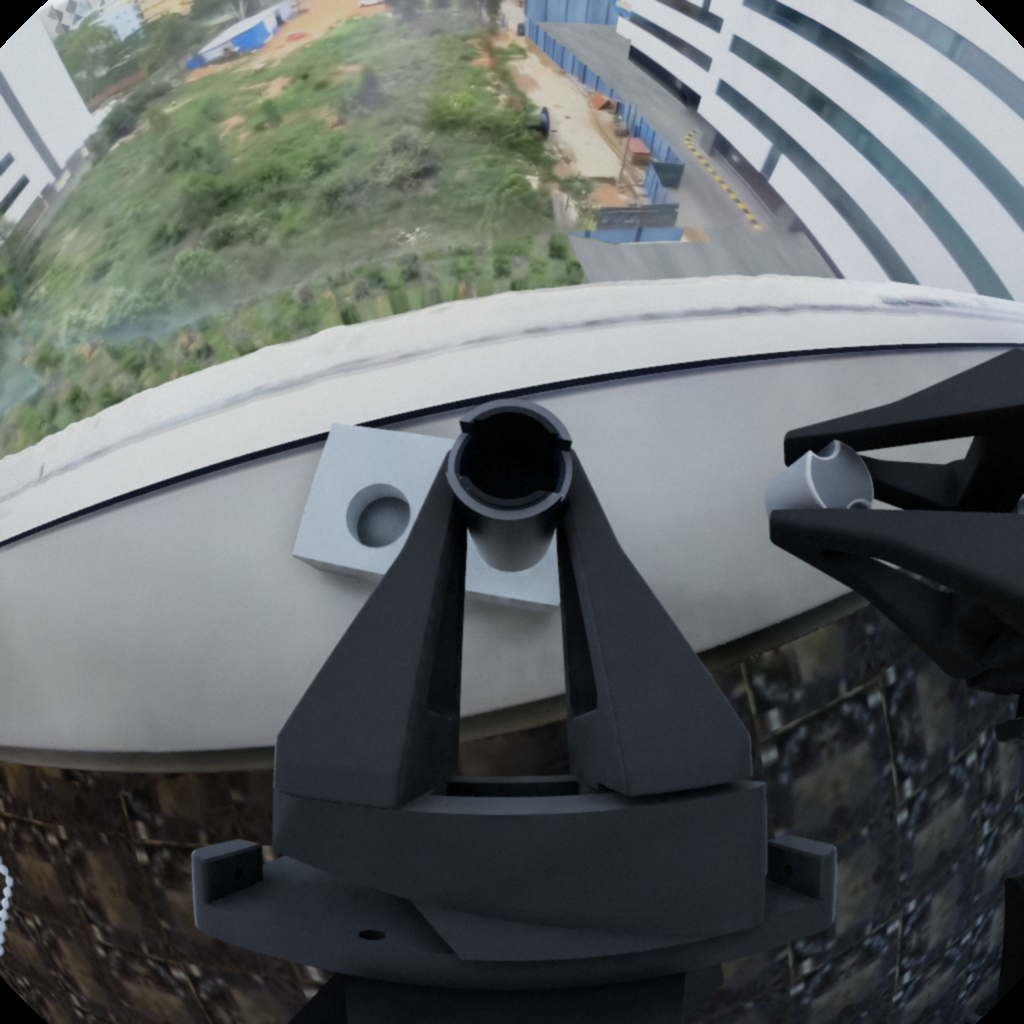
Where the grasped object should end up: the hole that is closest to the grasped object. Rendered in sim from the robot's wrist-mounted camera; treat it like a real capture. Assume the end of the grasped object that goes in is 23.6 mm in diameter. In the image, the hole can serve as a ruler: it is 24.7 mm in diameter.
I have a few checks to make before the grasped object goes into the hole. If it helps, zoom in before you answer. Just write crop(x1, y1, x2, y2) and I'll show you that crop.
crop(390, 440, 630, 680)
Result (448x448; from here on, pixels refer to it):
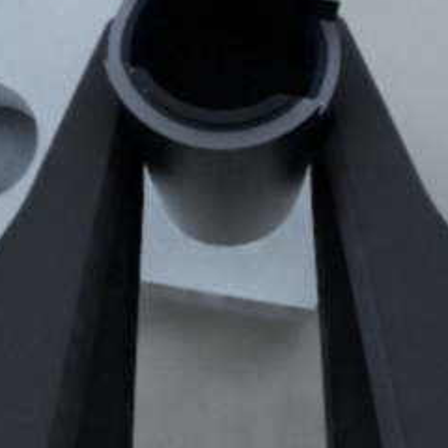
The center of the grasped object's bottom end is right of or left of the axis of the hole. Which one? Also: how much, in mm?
Right, 0.2 mm
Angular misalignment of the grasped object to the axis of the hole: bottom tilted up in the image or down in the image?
Up
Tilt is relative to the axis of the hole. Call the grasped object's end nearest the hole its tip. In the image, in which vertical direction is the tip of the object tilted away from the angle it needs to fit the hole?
Up
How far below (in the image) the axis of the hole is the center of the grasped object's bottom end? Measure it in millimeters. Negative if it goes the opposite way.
+5.1
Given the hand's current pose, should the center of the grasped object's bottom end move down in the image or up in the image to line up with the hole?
Up
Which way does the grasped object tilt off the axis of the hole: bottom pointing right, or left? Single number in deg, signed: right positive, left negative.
+1
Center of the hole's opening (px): [225, 182]
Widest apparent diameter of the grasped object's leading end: 146 px
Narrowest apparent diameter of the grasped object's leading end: 142 px
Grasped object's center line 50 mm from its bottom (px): [224, 67]
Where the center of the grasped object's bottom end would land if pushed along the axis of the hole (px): [226, 208]
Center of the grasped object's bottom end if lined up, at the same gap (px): [227, 144]
